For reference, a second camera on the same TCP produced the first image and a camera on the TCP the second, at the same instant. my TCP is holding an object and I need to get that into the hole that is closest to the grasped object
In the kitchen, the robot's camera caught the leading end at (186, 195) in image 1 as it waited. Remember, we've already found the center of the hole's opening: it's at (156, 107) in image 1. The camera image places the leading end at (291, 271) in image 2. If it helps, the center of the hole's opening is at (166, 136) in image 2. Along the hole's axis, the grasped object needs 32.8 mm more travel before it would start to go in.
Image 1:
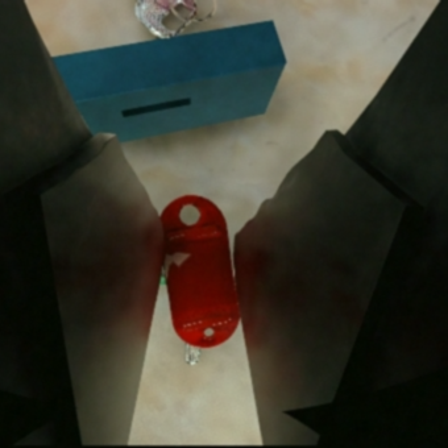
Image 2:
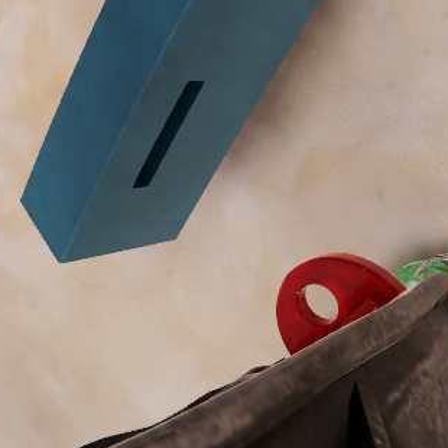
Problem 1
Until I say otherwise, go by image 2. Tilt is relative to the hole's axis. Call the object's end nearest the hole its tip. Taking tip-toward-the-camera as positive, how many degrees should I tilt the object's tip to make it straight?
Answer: -11 degrees

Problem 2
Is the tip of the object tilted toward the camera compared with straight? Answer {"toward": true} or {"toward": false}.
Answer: {"toward": true}

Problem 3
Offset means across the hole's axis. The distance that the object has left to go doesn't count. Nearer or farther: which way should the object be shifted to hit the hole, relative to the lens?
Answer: Farther

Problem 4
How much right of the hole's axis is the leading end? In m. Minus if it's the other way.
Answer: +0.0012

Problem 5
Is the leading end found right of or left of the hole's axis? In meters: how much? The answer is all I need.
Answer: Right, 0.0012 m

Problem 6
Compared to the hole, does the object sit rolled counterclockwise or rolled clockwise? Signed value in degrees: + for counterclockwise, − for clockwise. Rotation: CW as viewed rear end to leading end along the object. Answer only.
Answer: +2
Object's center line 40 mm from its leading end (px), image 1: (206, 318)
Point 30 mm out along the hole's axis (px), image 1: (177, 190)
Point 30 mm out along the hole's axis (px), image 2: (276, 266)
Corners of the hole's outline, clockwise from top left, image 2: (188, 80), (205, 80), (148, 186), (131, 188)
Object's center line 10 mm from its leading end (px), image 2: (339, 319)
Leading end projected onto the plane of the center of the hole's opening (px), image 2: (167, 126)
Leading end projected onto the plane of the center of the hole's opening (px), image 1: (163, 104)

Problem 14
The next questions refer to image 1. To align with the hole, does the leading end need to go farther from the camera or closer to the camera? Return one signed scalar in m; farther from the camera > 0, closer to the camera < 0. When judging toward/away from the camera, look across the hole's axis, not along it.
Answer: +0.0011

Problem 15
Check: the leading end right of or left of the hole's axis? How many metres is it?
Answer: Right, 0.0024 m
